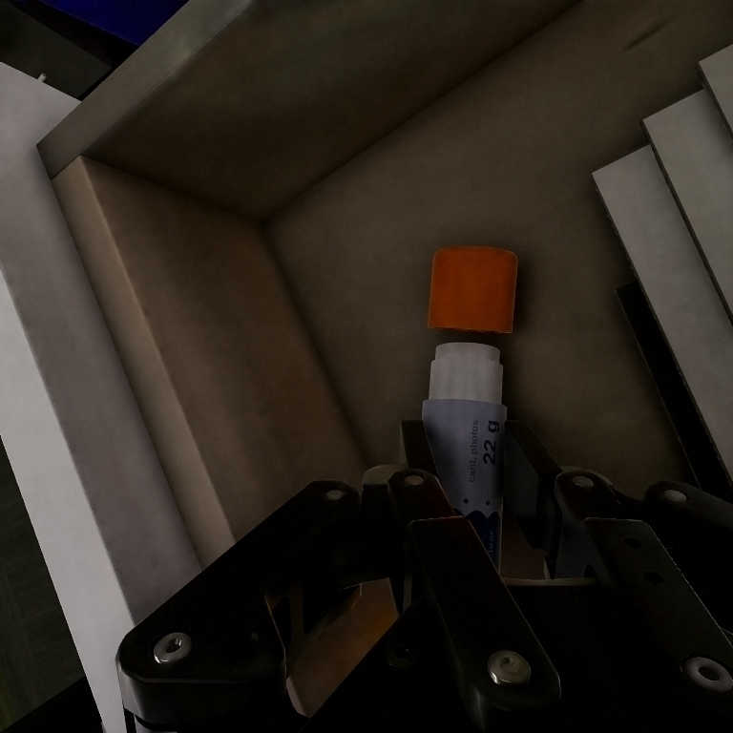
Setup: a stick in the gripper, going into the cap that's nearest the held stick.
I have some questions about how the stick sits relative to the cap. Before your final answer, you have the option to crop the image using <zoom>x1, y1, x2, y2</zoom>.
<zoom>340, 250, 610, 520</zoom>
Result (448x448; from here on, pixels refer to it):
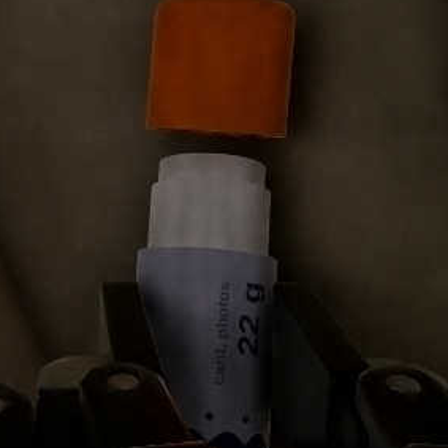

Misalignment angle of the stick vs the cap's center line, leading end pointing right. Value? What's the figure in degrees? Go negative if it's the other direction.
-1

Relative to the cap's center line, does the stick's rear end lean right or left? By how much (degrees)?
Right, 1°

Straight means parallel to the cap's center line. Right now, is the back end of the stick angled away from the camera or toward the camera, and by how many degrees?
Toward the camera, 14 degrees

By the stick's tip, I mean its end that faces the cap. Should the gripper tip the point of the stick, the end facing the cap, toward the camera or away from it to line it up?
Toward the camera

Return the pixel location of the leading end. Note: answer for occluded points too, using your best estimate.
x=211, y=166

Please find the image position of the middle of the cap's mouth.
x=214, y=132

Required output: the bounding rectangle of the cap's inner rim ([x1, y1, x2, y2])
[153, 128, 277, 137]

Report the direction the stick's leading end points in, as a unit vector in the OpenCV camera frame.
[0.09, -0.98, 0.19]

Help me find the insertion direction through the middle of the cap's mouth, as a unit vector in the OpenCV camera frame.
[0.07, -1.00, -0.06]

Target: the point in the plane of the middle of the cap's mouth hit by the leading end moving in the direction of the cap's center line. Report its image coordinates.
x=214, y=133

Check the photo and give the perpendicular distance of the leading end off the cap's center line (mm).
2.6 mm
